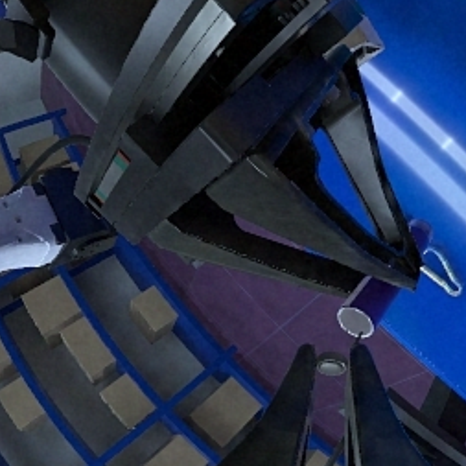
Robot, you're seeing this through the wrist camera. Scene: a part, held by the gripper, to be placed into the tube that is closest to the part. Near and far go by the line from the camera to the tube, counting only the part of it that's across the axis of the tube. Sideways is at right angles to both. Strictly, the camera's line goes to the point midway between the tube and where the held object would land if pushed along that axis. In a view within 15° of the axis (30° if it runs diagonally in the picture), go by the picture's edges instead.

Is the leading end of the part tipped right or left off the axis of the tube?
left
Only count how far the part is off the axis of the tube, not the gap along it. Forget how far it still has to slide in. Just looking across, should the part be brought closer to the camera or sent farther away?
closer
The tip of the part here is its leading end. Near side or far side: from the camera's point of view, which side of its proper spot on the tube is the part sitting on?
Far side
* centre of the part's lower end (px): (331, 359)
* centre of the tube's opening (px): (355, 322)
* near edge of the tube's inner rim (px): (362, 313)
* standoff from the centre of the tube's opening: 13.5 mm
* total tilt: 28°
